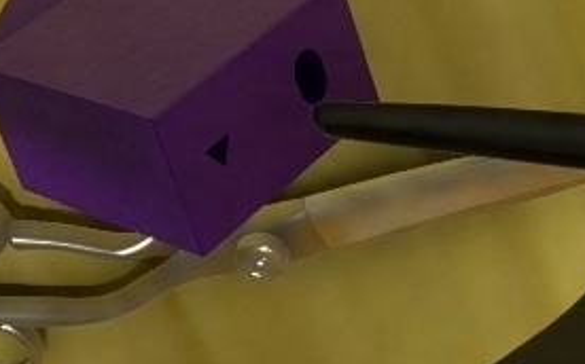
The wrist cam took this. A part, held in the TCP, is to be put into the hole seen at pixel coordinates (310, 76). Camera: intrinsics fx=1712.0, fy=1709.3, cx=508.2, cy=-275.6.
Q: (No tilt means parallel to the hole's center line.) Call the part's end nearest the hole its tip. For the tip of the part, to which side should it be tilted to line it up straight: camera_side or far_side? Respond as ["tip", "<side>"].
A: ["tip", "far_side"]
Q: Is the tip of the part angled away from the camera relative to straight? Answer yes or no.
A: no
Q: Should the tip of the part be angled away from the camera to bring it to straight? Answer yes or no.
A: yes
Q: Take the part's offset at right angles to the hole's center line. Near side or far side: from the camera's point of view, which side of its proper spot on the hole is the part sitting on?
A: Near side
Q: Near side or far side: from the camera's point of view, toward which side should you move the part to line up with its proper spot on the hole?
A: Far side
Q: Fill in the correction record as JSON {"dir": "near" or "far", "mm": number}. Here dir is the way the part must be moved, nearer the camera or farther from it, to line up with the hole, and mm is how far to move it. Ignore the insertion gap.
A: {"dir": "far", "mm": 17.2}
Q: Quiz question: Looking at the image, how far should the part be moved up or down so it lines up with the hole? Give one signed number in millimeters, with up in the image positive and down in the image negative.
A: +4.4 mm
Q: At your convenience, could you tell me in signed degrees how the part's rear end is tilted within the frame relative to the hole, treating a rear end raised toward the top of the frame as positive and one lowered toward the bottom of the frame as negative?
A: +8°
